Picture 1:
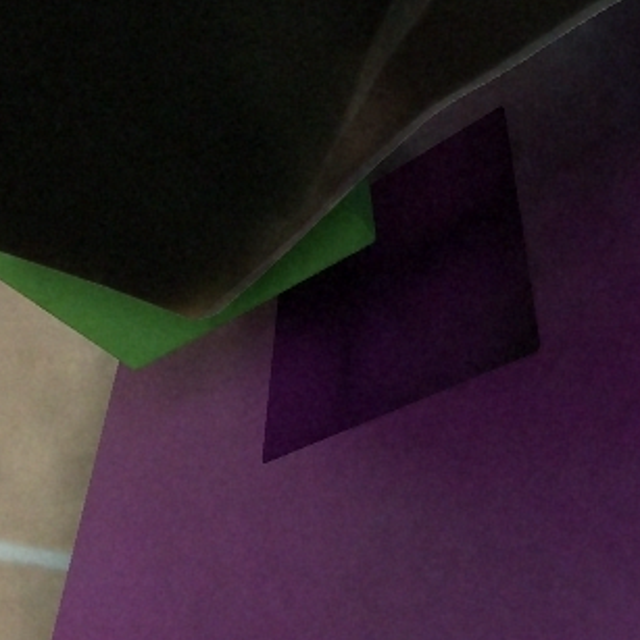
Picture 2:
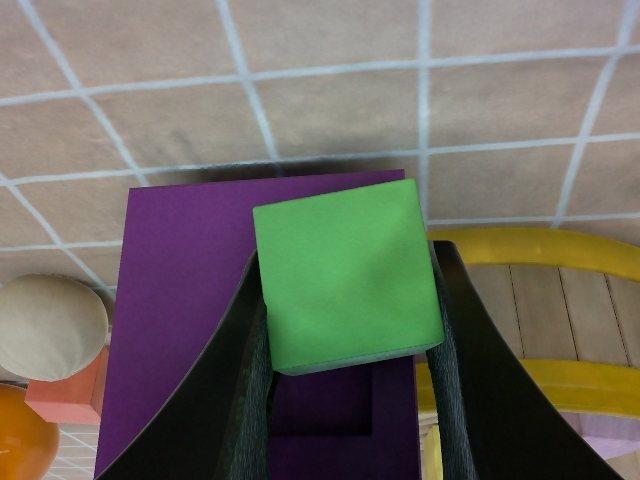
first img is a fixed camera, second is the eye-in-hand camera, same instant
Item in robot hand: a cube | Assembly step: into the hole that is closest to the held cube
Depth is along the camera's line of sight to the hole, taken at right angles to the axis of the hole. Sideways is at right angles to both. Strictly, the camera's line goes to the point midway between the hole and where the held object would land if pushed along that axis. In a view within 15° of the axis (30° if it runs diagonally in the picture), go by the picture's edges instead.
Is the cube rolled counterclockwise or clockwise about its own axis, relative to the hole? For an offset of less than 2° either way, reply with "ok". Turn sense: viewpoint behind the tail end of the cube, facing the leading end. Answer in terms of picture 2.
Counterclockwise

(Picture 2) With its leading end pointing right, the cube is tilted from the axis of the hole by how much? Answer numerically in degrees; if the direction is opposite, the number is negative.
-5.1

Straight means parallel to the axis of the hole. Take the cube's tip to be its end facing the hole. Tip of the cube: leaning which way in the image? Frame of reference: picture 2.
Left

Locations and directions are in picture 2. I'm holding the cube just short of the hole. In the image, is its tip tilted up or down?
Up

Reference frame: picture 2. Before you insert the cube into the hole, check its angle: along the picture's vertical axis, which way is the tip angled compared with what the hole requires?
Up

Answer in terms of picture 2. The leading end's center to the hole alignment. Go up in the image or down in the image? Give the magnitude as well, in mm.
Down, 15.4 mm

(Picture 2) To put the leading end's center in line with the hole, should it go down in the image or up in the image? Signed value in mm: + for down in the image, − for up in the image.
15.4
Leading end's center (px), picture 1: [256, 224]
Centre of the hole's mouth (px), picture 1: [385, 281]
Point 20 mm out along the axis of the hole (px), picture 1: [240, 152]
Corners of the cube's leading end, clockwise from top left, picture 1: [169, 212], [360, 92], [379, 242], [134, 380]
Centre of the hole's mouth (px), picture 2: [301, 363]
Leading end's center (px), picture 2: [349, 297]
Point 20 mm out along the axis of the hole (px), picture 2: [285, 350]
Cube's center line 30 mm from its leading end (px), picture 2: [348, 274]
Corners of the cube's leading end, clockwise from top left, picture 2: [272, 246], [404, 222], [432, 351], [292, 376]
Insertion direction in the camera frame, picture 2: [0.15, 0.35, 0.93]
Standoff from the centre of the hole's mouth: 6.3 mm
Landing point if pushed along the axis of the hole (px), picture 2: [352, 303]
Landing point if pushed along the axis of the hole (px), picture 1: [294, 255]
